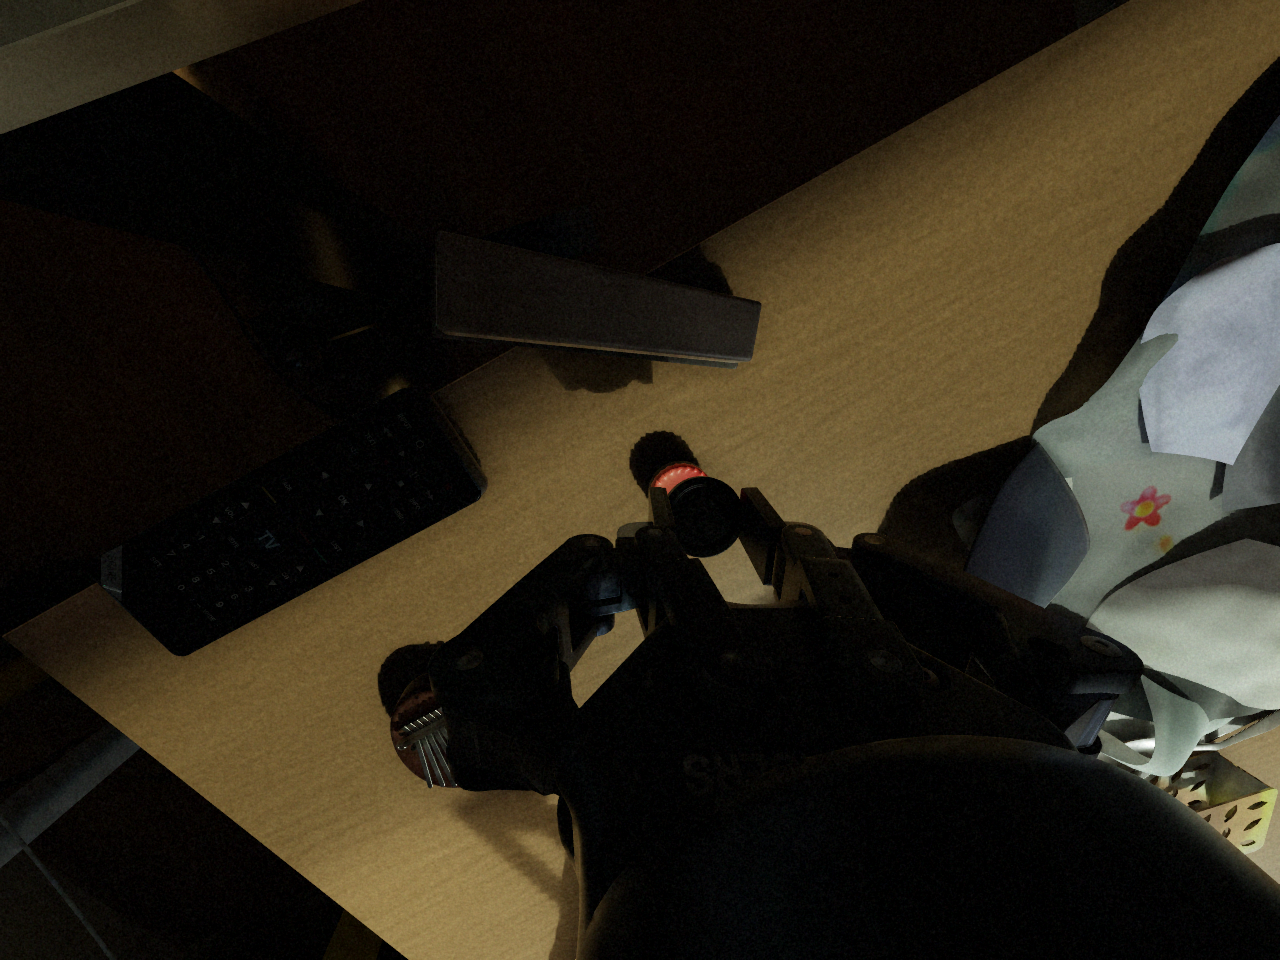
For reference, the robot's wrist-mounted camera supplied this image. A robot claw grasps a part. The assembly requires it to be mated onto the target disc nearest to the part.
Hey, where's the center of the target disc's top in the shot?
[682, 497]

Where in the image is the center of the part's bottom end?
[700, 515]

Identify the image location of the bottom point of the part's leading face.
[700, 554]

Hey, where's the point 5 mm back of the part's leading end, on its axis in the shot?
[702, 517]

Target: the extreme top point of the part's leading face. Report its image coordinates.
[700, 475]

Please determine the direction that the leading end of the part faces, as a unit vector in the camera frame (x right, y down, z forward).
[-0.04, -0.06, 1.00]

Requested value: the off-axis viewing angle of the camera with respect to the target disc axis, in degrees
22 degrees

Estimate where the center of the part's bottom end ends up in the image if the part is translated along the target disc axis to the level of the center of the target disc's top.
[683, 489]

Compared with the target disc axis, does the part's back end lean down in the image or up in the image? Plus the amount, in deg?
Up, 13 degrees

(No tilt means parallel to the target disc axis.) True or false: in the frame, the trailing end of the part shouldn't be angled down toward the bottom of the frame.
False

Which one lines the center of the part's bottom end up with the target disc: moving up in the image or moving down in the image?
Down

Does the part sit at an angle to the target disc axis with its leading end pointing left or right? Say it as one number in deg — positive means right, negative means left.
3

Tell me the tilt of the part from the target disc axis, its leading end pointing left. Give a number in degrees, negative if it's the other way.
-3
